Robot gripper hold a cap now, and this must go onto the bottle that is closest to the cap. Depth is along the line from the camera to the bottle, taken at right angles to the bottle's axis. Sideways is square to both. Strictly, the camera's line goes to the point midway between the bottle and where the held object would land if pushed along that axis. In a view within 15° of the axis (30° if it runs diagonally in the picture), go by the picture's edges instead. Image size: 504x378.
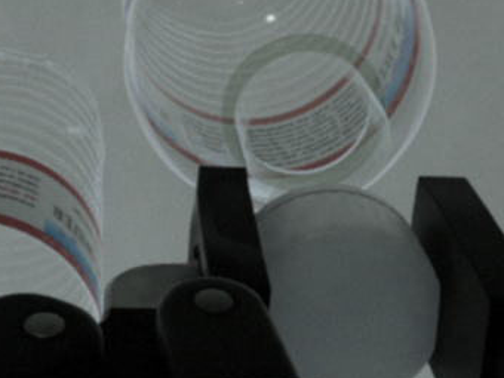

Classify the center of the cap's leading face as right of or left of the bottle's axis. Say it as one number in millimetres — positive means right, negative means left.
-6.9
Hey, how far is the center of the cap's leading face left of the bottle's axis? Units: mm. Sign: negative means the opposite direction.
+6.9
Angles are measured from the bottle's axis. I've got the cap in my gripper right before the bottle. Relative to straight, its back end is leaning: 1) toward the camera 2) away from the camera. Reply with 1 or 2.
1
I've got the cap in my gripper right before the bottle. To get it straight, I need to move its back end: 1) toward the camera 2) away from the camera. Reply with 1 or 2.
2
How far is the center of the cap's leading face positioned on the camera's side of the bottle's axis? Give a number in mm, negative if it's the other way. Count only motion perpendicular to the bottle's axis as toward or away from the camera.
-7.2
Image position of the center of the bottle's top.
[304, 115]
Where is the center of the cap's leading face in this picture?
[325, 274]
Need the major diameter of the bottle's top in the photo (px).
168
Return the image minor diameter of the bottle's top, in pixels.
153
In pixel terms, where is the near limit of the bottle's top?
[273, 42]
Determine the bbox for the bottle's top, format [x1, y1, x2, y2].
[220, 35, 386, 192]
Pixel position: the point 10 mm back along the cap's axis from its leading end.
[337, 305]
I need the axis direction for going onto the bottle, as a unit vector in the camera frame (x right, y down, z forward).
[-0.04, -0.32, 0.95]
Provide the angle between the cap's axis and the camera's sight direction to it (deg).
27
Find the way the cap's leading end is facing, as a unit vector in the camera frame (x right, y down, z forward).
[-0.02, -0.27, 0.96]
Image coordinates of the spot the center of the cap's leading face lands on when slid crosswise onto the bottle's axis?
[352, 215]
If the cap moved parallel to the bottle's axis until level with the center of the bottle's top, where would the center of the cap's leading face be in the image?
[283, 164]
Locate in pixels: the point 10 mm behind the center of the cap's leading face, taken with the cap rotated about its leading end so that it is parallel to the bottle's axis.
[338, 309]
